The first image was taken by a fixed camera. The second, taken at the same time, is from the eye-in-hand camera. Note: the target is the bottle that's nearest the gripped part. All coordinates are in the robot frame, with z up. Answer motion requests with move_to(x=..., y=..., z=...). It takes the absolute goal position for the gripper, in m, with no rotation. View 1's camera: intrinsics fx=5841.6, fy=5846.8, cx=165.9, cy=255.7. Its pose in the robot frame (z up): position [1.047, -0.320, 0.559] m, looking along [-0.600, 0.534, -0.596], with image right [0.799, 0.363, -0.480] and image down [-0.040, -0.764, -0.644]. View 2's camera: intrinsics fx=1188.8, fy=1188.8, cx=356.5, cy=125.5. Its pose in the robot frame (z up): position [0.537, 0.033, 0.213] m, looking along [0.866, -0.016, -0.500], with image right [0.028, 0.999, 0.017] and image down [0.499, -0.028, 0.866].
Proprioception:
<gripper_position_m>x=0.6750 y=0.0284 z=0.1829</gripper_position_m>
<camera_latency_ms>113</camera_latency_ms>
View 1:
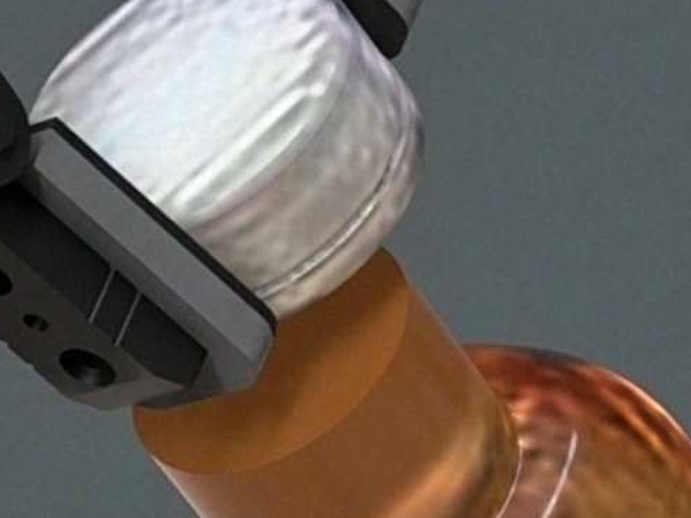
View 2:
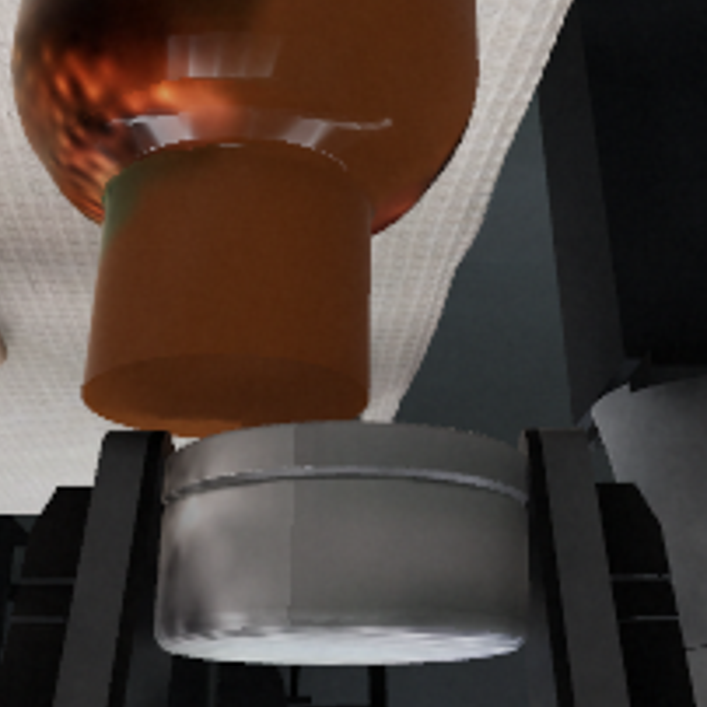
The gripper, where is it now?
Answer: x=0.6750 y=0.0284 z=0.1829
